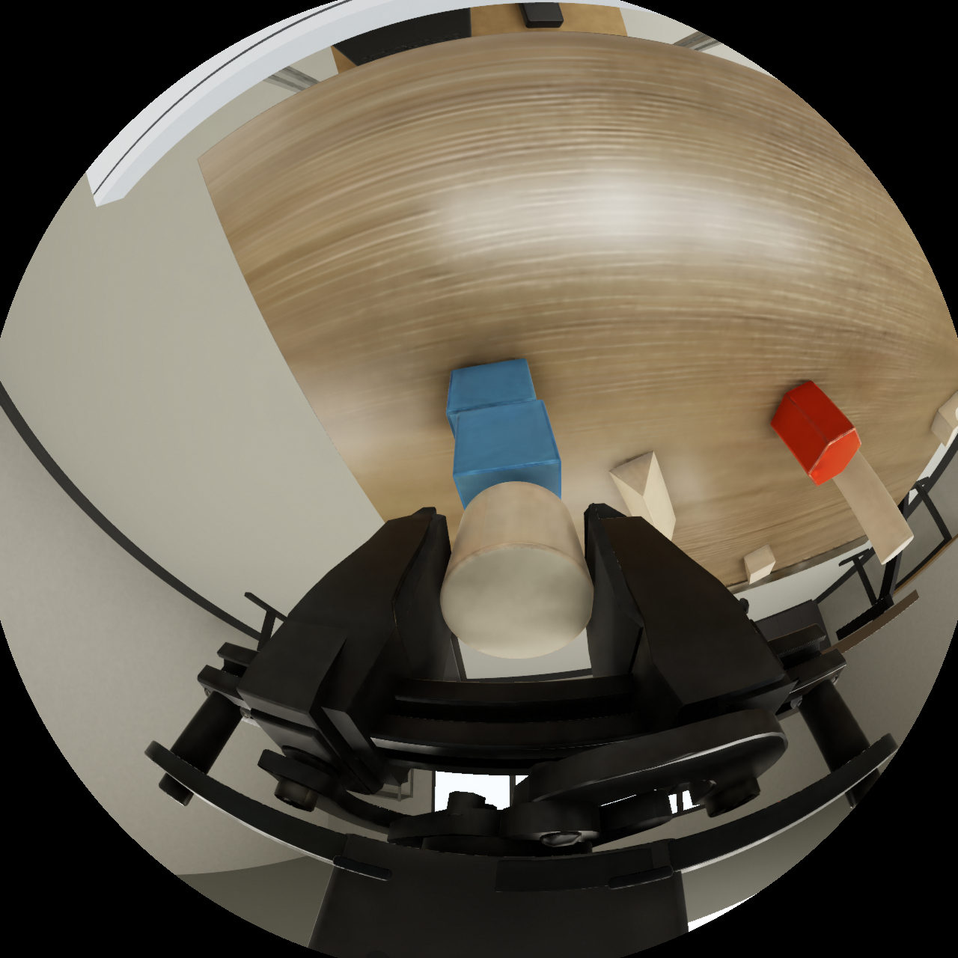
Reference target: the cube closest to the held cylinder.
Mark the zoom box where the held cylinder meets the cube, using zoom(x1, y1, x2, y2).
zoom(390, 410, 670, 690)
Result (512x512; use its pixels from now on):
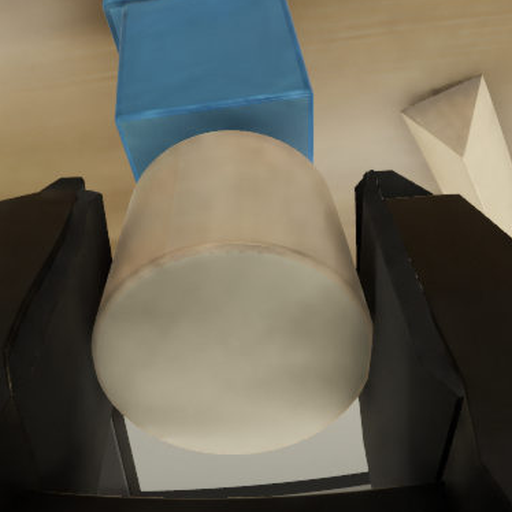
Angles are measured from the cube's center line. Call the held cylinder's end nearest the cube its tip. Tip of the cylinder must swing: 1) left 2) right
1
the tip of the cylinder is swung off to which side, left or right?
right
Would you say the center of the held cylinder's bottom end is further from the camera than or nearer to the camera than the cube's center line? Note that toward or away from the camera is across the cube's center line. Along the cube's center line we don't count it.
Nearer
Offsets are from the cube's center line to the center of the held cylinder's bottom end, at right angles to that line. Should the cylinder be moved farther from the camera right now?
Yes
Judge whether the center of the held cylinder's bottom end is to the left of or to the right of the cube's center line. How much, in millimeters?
Right, 0.6 mm
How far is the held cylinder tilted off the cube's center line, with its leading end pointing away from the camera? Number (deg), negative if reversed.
+27
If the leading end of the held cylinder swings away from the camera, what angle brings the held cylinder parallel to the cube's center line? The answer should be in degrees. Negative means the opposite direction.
-27
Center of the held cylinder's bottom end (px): x=232, y=226
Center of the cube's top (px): x=223, y=167
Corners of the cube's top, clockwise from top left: x=110, y=117, x=314, y=91, x=315, y=207, x=149, y=226
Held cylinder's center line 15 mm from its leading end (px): x=232, y=287
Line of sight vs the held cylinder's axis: 30 deg
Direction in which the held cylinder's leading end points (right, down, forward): [0.10, -0.35, 0.93]
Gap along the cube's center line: 12.8 mm
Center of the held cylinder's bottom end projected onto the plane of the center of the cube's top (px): x=226, y=156
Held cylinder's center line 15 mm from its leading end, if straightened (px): x=239, y=323
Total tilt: 27 deg
